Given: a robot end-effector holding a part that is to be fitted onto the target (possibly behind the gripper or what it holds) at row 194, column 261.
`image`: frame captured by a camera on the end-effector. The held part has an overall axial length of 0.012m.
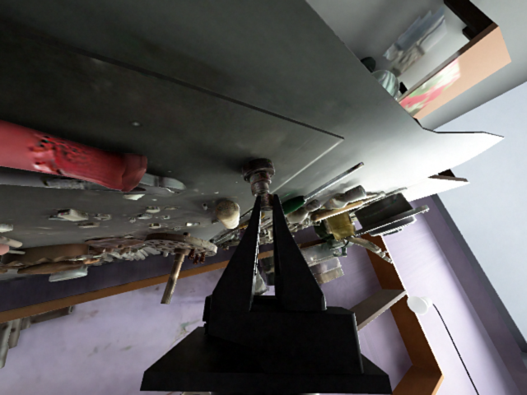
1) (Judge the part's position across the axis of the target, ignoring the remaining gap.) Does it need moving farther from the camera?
Yes.
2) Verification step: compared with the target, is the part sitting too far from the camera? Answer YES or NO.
NO
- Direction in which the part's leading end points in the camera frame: [0.02, -0.95, 0.30]
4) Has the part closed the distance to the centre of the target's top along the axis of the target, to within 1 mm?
No
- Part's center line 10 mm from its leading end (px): (267, 206)
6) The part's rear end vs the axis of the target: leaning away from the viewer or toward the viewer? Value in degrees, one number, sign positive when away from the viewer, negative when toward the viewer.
0.4
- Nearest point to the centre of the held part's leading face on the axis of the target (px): (262, 199)
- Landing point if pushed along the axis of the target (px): (265, 189)
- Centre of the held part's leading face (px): (267, 195)
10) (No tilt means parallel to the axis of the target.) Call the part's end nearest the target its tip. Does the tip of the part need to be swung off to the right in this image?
No.
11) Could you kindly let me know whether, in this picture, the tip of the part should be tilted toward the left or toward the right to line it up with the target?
The tip should be tilted toward the left.
